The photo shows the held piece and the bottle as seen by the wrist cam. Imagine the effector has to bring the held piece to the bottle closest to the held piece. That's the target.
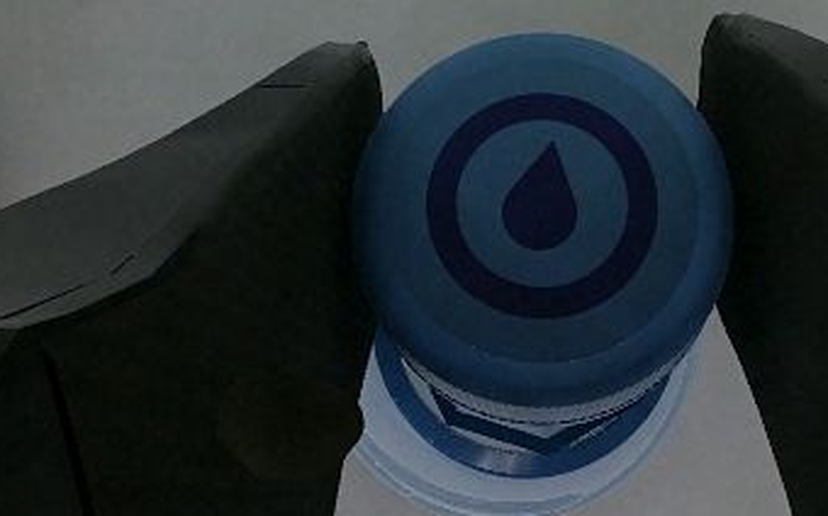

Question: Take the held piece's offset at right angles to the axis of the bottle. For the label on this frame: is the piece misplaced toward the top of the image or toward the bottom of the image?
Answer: Top

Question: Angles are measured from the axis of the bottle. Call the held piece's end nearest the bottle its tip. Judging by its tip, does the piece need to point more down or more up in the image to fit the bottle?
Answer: up

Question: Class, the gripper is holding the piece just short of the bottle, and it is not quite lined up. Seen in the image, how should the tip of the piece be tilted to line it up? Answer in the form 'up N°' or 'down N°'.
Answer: up 10°

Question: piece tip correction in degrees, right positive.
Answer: -3
